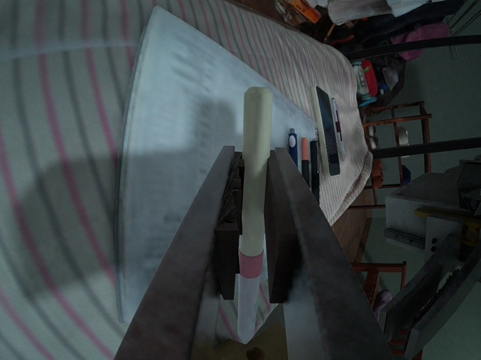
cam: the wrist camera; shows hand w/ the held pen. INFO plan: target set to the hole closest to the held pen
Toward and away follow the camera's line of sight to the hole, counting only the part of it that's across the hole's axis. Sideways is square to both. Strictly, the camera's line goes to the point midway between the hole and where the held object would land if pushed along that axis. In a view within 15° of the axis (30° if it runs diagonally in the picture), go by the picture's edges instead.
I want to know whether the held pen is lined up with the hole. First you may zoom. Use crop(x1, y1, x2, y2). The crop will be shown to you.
crop(210, 260, 310, 360)
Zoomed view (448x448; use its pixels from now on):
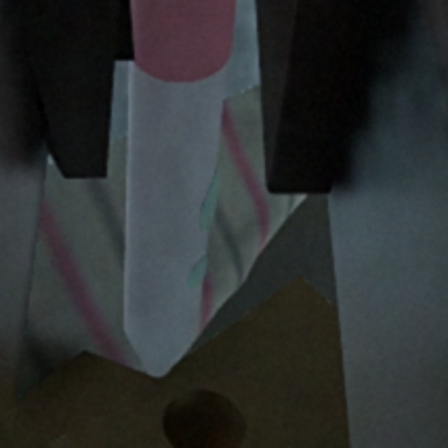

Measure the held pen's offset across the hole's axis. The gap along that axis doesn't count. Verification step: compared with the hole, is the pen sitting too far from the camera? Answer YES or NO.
YES

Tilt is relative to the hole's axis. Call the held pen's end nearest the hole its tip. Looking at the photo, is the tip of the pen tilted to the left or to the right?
To the right.

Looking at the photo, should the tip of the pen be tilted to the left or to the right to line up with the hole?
To the left.

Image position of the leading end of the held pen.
x=157, y=367

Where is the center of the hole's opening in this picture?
x=204, y=425

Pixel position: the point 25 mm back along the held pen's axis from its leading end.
x=164, y=268

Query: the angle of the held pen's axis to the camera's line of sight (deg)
28.4

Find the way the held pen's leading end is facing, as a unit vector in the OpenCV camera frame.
[-0.02, 0.92, 0.40]

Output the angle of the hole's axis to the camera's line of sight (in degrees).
26.7

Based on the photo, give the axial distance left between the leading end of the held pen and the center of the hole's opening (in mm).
7.5

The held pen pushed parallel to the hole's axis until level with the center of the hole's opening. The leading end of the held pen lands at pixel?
x=146, y=390

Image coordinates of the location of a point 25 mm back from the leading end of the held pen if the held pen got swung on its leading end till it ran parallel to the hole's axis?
x=199, y=275

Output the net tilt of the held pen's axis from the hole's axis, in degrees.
9.3
